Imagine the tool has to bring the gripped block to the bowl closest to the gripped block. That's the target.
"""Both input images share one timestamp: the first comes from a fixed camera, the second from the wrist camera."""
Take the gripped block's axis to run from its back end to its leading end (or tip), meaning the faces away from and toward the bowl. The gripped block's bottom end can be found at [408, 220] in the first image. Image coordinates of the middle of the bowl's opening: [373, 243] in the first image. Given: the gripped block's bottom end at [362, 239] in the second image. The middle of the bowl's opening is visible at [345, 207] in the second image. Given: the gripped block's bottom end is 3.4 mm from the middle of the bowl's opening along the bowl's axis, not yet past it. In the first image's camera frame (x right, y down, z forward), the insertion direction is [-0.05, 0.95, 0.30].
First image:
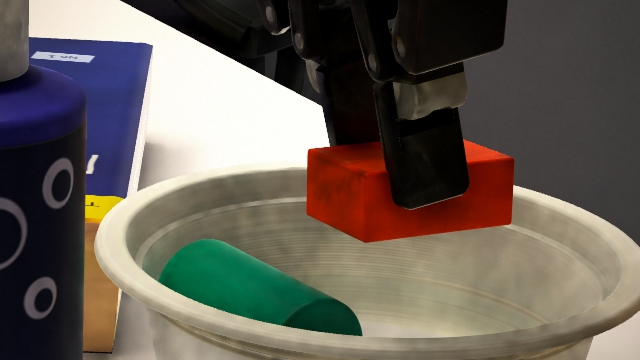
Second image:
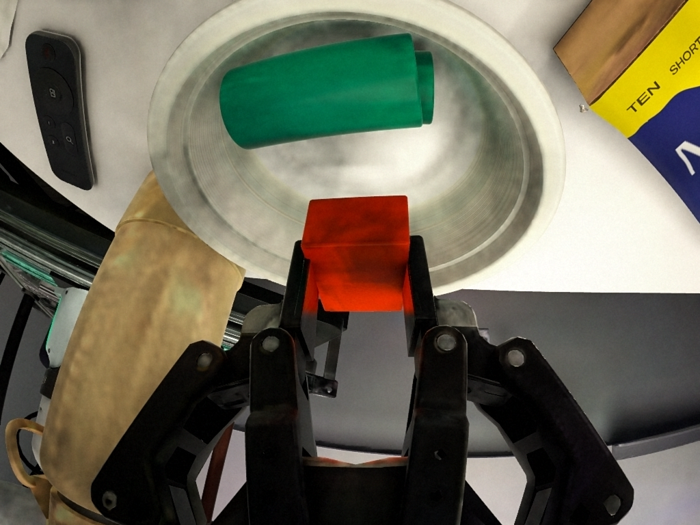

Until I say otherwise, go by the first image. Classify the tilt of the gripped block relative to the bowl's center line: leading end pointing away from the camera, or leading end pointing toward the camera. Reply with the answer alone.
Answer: toward

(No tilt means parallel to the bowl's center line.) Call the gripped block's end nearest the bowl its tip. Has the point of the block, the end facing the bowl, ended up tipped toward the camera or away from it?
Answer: Toward the camera

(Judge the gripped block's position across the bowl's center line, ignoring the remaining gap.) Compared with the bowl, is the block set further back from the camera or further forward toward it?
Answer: Further back

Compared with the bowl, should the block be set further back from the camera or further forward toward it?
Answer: Further forward

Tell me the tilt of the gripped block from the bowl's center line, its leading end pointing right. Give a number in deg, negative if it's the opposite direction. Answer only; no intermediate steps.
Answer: 2

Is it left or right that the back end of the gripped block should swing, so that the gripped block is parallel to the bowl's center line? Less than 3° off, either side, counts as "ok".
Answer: ok
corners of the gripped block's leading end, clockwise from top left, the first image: [305, 215], [452, 198], [512, 225], [360, 245]
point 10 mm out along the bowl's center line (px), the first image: [376, 209]
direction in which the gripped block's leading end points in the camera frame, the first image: [-0.02, 0.97, 0.25]
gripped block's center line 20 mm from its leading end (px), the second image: [359, 284]
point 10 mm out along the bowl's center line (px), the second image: [341, 229]
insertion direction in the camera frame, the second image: [0.13, -0.84, 0.52]
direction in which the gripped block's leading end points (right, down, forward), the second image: [0.06, -0.84, 0.53]
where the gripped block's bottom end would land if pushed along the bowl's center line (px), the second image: [362, 231]
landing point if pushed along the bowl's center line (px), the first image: [407, 231]

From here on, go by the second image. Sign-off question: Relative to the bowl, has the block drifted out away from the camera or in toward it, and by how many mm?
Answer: Out away from the camera, 13 mm

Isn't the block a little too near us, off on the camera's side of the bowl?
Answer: No
